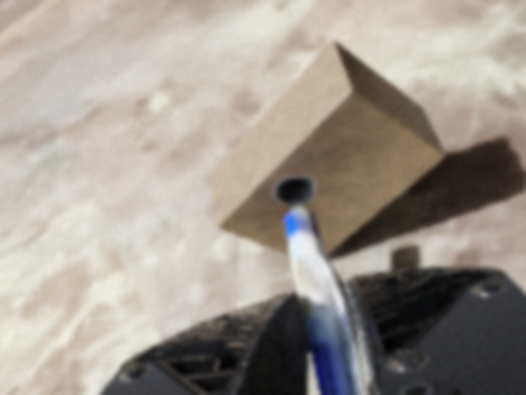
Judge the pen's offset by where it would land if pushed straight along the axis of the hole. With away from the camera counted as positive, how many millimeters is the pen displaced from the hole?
1.8 mm

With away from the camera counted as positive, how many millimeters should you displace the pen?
-1.8 mm

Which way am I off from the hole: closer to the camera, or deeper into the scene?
Deeper into the scene.

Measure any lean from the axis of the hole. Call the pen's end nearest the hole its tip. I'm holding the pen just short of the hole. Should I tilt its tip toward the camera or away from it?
Away from the camera.

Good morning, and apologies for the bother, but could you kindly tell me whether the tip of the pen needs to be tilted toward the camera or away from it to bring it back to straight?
Away

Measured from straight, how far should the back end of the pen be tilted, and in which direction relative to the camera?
11°, toward the camera
